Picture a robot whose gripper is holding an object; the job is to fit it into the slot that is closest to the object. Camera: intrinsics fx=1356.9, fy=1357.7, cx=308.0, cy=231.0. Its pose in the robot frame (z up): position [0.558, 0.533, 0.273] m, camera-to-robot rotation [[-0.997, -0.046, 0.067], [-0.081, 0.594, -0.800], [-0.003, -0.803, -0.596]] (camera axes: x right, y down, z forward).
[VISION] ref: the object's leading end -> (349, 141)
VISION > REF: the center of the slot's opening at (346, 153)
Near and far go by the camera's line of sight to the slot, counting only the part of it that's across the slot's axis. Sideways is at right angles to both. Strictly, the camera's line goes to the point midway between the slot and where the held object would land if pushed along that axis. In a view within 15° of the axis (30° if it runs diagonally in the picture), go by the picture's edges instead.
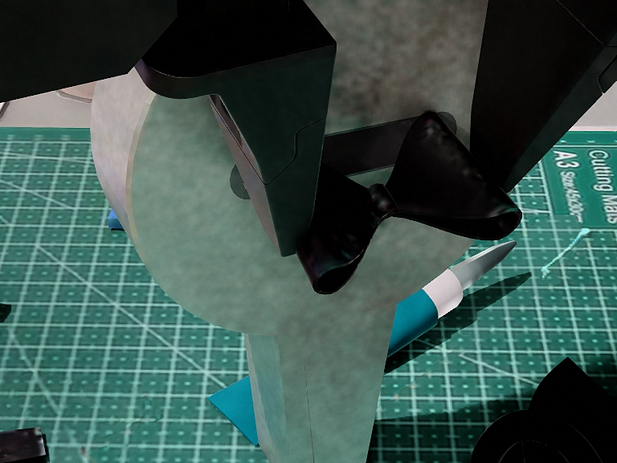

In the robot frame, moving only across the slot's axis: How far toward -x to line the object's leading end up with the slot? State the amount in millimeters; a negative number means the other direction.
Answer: 0.1

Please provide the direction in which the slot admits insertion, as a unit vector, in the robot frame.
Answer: [0.48, -0.88, 0.00]

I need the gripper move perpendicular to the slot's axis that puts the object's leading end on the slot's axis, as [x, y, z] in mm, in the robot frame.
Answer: [-0.1, 0.0, -3.8]

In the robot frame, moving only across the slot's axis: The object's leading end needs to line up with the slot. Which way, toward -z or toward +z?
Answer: -z

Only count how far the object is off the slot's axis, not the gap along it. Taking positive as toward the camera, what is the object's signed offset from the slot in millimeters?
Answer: +3.2 mm

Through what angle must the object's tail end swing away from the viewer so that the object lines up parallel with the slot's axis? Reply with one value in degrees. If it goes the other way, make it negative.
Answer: -10.4

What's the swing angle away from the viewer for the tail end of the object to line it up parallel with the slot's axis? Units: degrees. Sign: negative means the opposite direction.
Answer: -10.4
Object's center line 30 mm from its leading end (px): (412, 239)
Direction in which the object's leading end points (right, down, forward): [-0.41, -0.70, 0.59]
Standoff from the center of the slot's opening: 1.3 mm
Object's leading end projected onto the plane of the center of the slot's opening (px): (346, 138)
